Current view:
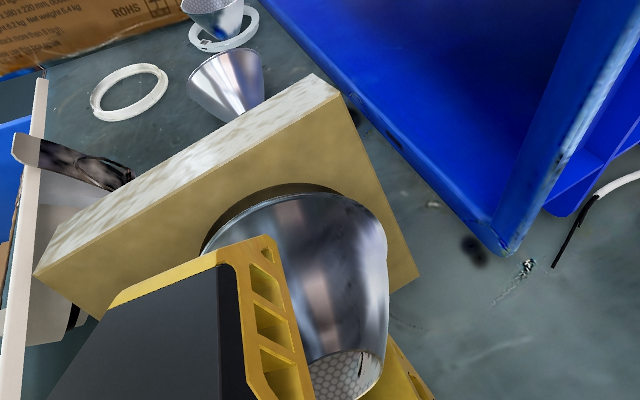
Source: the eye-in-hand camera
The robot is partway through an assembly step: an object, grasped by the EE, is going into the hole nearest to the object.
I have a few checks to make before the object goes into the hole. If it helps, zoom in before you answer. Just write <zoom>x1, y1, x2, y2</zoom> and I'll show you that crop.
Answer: <zoom>120, 20, 500, 400</zoom>
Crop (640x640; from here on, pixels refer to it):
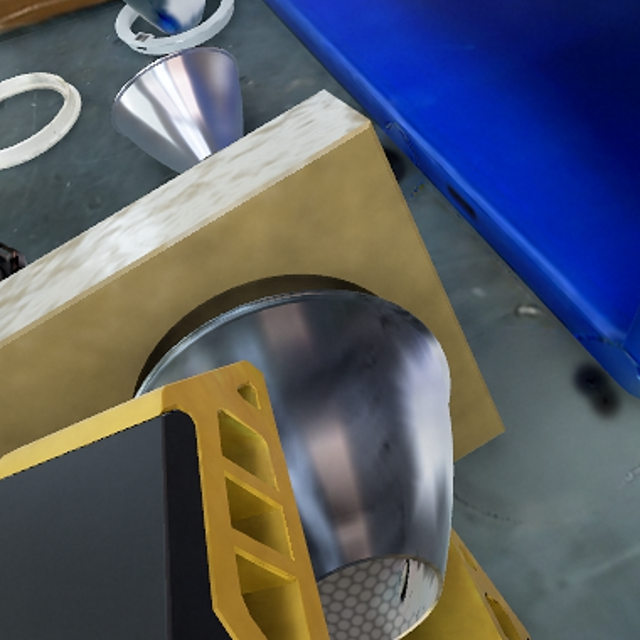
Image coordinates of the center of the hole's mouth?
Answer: [283, 404]
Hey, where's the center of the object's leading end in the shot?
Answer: [297, 428]
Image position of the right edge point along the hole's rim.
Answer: [414, 350]
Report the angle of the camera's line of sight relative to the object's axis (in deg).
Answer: 46.8
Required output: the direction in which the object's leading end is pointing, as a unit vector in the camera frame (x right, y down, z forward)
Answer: [-0.29, -0.54, 0.79]
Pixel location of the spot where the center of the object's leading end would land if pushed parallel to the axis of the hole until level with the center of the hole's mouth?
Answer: [278, 379]
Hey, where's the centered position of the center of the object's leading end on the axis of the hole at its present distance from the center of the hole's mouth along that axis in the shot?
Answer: [302, 454]
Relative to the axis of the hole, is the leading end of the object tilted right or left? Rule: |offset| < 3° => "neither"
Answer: neither
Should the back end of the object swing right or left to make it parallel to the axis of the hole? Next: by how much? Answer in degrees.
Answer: 2.1° right
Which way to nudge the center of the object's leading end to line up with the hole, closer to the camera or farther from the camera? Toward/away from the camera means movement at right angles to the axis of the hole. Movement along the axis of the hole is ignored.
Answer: farther
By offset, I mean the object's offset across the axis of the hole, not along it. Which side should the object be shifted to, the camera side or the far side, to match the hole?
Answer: The far side, 8 mm.
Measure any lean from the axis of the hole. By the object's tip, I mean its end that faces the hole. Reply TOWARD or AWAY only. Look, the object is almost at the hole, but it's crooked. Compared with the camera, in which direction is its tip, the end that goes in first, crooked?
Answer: TOWARD
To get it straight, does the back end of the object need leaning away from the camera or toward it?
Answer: Toward the camera
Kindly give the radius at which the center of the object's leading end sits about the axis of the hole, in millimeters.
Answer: 8
